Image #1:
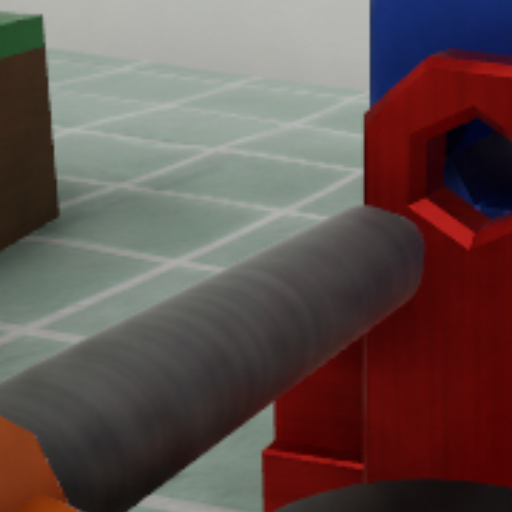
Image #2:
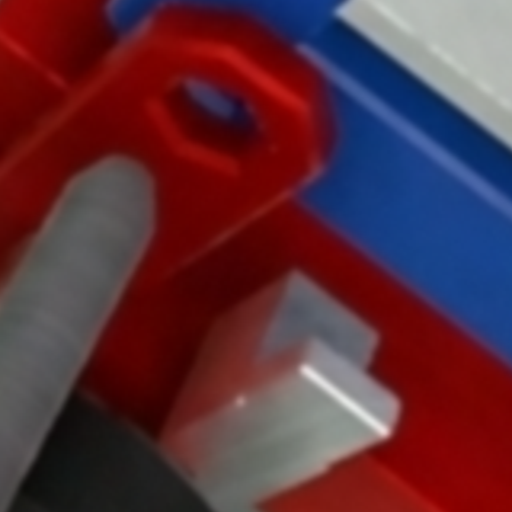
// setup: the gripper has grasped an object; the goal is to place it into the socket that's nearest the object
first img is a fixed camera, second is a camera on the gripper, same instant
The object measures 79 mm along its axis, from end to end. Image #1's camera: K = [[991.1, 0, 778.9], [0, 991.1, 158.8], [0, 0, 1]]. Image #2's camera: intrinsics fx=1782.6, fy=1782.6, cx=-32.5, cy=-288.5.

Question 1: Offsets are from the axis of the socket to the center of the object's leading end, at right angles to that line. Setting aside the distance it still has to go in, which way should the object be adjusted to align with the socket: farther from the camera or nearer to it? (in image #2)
Nearer
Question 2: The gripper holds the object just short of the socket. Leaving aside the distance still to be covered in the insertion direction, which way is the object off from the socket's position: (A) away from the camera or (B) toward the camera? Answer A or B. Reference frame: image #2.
A
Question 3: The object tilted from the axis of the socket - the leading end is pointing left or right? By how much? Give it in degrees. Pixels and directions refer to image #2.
0°
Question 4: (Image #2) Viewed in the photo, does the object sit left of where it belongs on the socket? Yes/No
Yes
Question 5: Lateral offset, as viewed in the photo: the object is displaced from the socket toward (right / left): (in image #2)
Left
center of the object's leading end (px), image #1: (396, 242)
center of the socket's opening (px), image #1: (471, 179)
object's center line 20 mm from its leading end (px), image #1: (223, 349)
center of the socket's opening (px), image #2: (208, 126)
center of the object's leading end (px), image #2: (130, 173)
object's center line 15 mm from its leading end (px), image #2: (53, 310)
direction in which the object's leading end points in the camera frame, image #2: [0.47, -0.55, 0.69]
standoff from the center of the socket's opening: 6.2 mm
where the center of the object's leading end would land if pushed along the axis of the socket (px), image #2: (158, 121)
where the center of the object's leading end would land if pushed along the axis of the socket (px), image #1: (432, 218)
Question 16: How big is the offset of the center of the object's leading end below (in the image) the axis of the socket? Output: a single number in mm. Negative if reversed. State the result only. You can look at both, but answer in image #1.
3.4
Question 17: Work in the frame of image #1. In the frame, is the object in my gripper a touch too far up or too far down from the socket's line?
down
